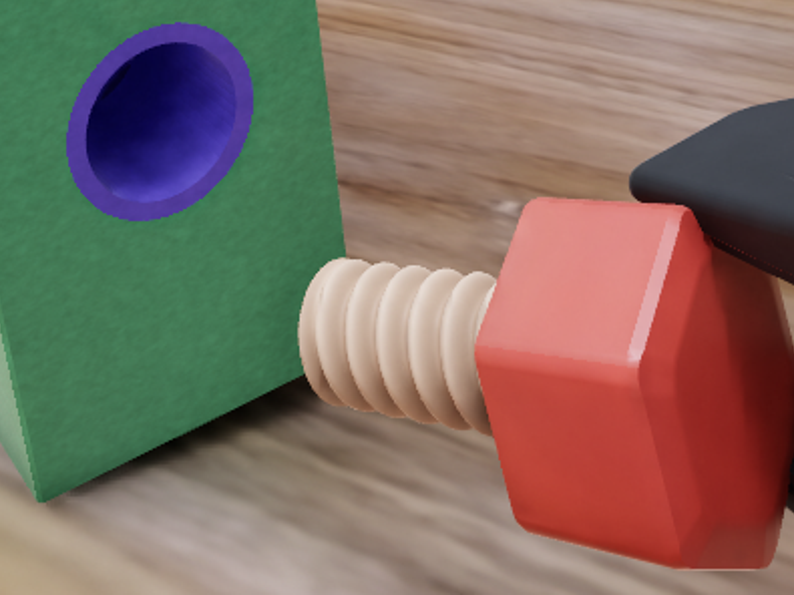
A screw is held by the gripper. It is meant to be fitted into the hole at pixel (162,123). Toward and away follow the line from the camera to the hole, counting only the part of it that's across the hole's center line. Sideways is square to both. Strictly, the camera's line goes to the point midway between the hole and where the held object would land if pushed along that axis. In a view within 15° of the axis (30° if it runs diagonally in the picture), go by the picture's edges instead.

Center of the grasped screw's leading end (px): (334, 330)
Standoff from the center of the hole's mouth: 22 mm
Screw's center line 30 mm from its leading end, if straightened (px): (594, 571)
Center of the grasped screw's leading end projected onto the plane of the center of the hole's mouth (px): (203, 209)

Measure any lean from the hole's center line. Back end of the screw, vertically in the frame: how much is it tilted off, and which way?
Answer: 28°, up

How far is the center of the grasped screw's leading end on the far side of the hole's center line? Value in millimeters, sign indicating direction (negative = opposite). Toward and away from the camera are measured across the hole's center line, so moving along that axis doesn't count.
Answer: 11

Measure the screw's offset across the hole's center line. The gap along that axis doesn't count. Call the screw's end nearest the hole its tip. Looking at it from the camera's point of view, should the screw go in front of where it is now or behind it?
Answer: front

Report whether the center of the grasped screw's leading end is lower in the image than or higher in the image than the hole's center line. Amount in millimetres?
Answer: Lower, 4 mm

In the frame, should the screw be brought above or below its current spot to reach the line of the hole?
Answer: Above
